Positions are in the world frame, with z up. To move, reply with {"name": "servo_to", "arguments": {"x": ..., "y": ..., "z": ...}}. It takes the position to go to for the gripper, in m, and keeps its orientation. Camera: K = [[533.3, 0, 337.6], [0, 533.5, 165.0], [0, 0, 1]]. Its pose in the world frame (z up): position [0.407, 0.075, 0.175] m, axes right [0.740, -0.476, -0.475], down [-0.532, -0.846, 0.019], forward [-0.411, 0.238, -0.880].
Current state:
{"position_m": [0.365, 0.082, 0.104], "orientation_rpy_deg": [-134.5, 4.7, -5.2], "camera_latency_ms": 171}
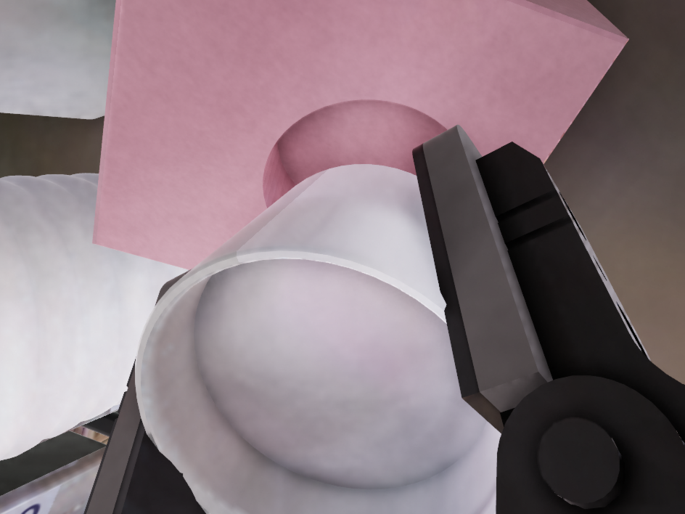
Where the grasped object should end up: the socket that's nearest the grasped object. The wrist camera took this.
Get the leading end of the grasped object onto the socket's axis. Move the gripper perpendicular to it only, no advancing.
{"name": "servo_to", "arguments": {"x": 0.360, "y": 0.079, "z": 0.101}}
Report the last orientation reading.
[-134.5, 4.7, -5.2]
